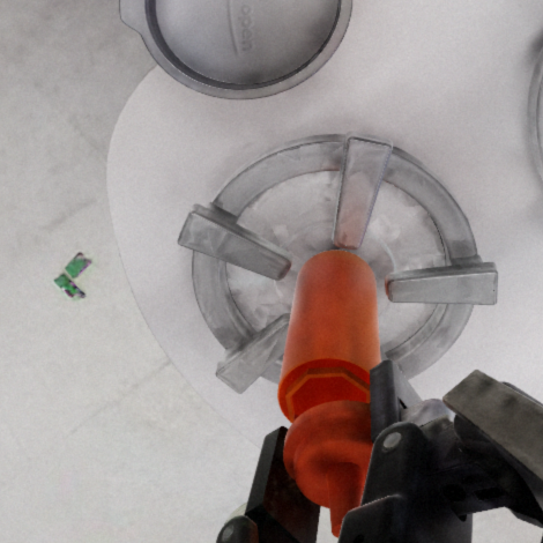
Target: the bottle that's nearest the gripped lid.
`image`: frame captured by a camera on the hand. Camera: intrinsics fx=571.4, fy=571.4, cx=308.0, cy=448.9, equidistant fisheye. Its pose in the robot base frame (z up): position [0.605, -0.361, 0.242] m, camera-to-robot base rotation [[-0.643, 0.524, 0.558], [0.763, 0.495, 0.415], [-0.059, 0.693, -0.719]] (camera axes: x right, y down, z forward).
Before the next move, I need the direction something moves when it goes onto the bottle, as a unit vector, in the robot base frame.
[0.00, 0.00, -1.00]

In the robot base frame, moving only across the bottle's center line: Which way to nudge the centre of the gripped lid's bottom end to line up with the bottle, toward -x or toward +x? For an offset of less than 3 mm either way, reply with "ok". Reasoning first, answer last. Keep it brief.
Move to the right ≈ -5.5 mm, along [-0.65, 0.76, 0.00]
Move away from the viewer ≈ 7.5 mm, along [0.76, 0.65, 0.00]
x: -5.5 × -0.65 + 7.5 × 0.76 = 9.3 mm
Answer: +x

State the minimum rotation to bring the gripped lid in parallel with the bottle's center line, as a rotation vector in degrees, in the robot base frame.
[-2, 2, 0]

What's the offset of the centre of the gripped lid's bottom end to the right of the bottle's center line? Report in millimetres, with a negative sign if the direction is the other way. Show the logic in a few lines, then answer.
Leading end at [346, 448], bottle at [329, 407]
Gap along the axis ≈ 27.0 mm
Pushed straight on, it lands at [346, 390]
Its miss has a component of 17.0 px to the right
Scale that way ≈ 3.07 px/mm
Offset = 17.0 / 3.07 = 5.5 mm
Answer: 5.5

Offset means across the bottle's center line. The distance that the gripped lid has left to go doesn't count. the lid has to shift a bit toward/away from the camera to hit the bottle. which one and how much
away, 7.5 mm
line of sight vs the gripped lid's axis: 41°
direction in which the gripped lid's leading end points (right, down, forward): [0.06, -0.65, 0.76]
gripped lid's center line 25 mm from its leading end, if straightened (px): [344, 515]
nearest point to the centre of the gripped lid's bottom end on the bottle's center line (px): [326, 465]
